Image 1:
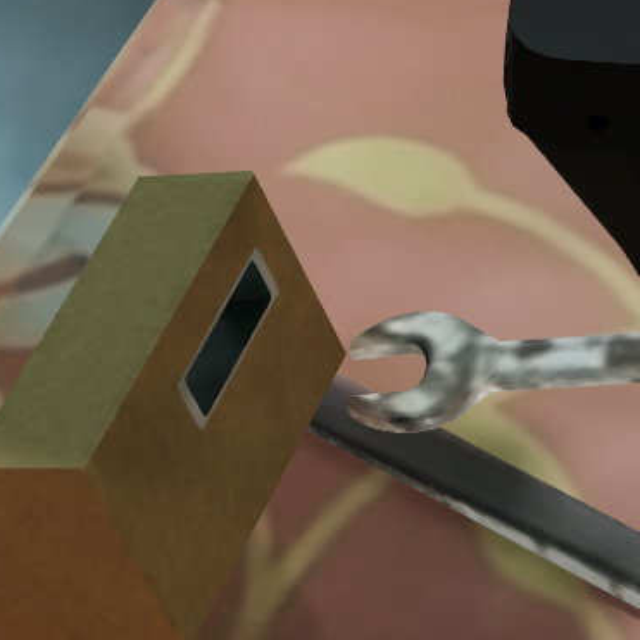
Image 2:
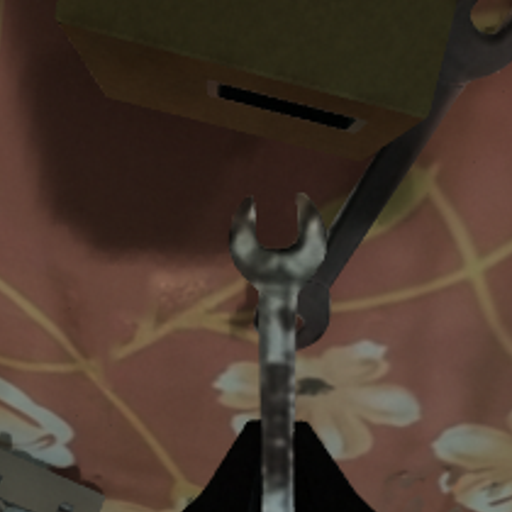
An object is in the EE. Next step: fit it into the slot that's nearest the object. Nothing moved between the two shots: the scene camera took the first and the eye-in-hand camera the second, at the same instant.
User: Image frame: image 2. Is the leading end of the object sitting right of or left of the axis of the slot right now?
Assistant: Right
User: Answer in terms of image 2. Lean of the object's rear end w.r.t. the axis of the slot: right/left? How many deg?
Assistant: Right, 13.2°
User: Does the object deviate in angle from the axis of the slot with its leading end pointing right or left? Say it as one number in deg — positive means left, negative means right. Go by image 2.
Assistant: 13.2
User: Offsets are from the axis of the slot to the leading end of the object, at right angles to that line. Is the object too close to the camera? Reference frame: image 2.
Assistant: No.
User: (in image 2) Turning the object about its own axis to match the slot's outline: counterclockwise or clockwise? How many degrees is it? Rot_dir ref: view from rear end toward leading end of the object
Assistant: Clockwise, 6.6°
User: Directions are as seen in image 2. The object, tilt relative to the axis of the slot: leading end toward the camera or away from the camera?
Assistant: Toward
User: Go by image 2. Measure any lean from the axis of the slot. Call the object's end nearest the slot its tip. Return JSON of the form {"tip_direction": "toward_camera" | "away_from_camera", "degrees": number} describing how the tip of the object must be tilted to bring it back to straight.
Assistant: {"tip_direction": "away_from_camera", "degrees": 11.4}
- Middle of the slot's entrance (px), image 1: (229, 337)
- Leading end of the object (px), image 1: (347, 376)
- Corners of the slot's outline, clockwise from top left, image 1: (252, 258), (272, 296), (205, 419), (183, 380)
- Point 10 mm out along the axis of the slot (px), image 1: (291, 336)
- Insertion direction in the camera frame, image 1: [-0.80, 0.03, 0.60]
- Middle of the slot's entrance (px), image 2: (285, 107)
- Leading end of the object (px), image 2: (277, 192)
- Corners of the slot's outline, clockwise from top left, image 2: (217, 82), (357, 119), (346, 130), (217, 97)
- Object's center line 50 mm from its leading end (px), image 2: (275, 424)
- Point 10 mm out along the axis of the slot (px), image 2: (272, 164)
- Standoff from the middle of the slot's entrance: 13.0 mm
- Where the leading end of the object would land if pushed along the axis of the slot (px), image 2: (292, 127)
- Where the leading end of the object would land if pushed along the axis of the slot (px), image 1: (266, 377)
